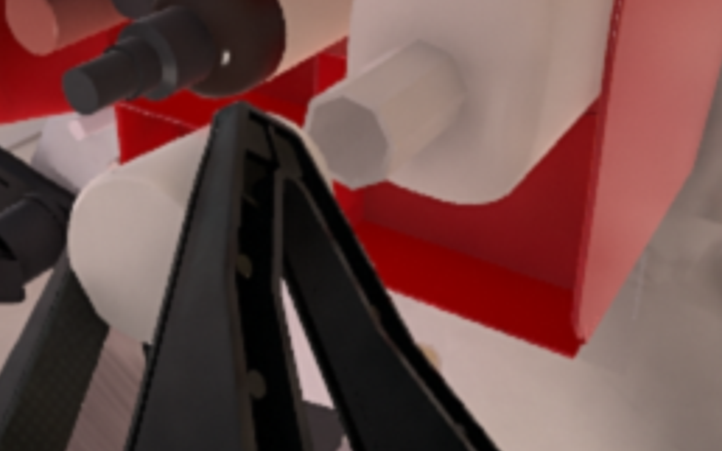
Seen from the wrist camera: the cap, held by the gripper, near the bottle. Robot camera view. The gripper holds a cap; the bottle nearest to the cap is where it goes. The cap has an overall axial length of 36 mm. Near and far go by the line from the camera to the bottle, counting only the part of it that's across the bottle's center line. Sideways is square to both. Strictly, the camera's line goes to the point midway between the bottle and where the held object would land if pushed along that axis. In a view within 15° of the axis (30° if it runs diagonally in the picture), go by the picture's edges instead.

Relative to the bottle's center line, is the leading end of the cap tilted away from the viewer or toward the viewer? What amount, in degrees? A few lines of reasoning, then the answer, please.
Leading end at (261, 187)
30 mm back along its center line: (162, 247)
If it were straight, that would be at (140, 273)
The difference has a component of 28.4 px toward the viewer
At about 4.27 px/mm, that's 28.4 / 4.27 = 6.7 mm
Its tail end leans asin(6.7 / 30) = 13° that way, so its leading end points away from the viewer
So: away, 13 degrees
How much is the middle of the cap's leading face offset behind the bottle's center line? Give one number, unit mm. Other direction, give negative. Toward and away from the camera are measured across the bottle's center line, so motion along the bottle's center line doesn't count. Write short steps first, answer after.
Leading end at (261, 187), bottle at (347, 139)
Gap along the axis ≈ 28.1 mm
Pushed straight on, it lands at (346, 126)
Its miss has a component of 7.5 px toward the viewer
Scale that way ≈ 4.16 px/mm
Offset = 7.5 / 4.16 = 1.8 mm
So: -1.8
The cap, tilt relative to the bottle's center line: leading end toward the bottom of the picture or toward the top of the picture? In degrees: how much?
down, 2 degrees
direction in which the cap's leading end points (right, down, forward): [0.45, -0.30, 0.84]
